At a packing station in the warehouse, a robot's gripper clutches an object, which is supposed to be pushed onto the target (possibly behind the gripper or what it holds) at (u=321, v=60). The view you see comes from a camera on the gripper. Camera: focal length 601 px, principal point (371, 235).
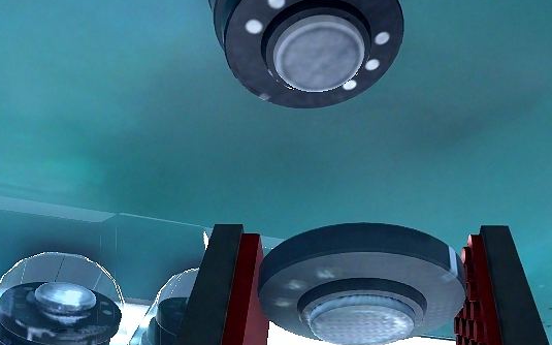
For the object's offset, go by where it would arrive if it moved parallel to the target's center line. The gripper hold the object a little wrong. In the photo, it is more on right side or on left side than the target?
Left side
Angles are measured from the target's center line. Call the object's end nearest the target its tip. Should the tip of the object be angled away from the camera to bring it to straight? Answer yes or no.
no
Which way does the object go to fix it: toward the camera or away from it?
Toward the camera, 12.6 mm.
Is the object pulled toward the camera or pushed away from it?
pushed
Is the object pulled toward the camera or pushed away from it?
pushed
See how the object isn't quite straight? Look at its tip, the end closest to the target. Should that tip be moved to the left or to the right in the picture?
Left
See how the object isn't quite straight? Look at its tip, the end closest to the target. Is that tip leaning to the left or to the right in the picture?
Right
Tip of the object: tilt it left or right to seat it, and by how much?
Left by 11°
